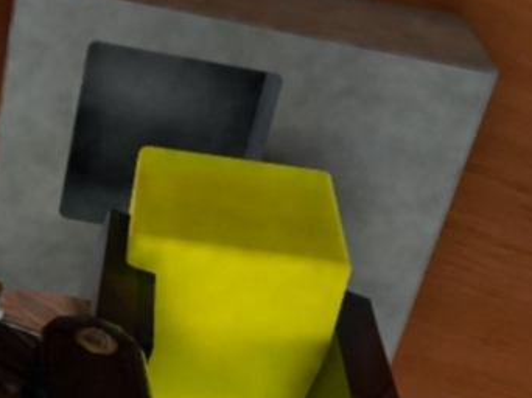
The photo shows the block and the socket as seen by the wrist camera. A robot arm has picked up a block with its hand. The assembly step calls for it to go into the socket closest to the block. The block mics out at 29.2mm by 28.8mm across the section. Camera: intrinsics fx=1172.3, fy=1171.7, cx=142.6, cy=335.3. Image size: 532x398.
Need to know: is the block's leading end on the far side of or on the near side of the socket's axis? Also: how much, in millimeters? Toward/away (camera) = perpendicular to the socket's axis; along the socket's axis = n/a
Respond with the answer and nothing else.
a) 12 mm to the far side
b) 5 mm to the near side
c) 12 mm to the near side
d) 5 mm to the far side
a
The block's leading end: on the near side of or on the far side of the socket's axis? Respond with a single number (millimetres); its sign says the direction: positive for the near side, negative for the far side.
-12
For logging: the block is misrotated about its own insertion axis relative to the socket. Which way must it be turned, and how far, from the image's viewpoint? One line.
clockwise 2 degrees
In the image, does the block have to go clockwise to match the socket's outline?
Yes.
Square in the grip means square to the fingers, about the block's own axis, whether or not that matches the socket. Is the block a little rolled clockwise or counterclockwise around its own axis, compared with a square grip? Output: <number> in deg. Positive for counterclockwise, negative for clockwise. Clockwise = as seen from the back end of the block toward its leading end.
11
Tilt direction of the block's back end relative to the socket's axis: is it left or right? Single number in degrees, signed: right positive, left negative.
-1
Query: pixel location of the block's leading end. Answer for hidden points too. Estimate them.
(218, 240)
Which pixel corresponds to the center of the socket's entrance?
(167, 148)
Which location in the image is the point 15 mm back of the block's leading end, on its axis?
(220, 289)
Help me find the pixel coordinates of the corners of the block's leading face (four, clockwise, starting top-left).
(140, 140), (331, 169), (289, 332), (114, 306)
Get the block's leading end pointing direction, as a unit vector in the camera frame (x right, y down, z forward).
[0.04, -0.53, 0.84]
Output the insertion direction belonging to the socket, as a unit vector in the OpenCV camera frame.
[0.02, -0.53, 0.85]
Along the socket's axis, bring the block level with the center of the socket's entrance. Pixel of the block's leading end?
(216, 215)
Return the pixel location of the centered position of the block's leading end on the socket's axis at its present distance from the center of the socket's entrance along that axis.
(166, 172)
